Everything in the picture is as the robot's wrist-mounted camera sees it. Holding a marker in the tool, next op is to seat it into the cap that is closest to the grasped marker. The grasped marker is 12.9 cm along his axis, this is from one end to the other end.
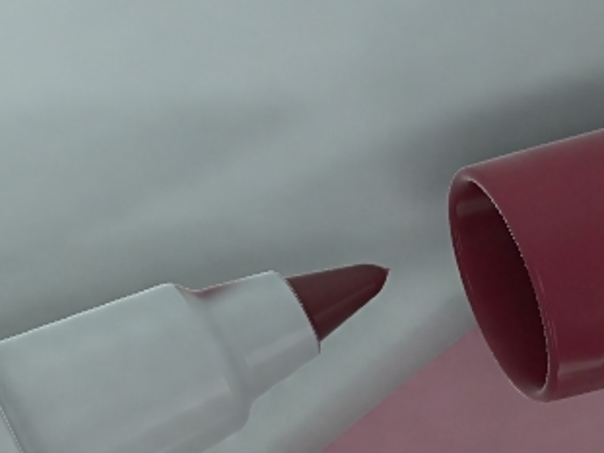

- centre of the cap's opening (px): (495, 285)
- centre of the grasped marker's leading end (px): (389, 268)
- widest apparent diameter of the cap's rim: 220 px
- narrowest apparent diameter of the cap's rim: 63 px
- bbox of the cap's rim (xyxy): [451, 182, 546, 390]
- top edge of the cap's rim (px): (460, 182)
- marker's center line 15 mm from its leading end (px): (164, 374)
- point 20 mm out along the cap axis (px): (175, 371)
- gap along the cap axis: 6.1 mm
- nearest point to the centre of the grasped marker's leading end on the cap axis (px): (393, 313)
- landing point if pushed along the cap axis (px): (495, 239)
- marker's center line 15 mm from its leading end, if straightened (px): (147, 335)
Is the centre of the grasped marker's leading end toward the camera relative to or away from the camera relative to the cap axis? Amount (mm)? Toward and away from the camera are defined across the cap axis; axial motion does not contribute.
toward, 3.1 mm
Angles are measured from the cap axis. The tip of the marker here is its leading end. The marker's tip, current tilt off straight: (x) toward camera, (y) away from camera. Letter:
y
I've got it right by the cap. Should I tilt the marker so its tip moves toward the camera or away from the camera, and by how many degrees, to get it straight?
Tip toward the camera, 2.5°
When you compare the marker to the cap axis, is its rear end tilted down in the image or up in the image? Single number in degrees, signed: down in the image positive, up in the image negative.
10.4
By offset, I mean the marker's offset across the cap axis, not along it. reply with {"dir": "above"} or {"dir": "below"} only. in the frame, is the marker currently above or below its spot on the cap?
{"dir": "above"}
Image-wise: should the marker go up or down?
Down
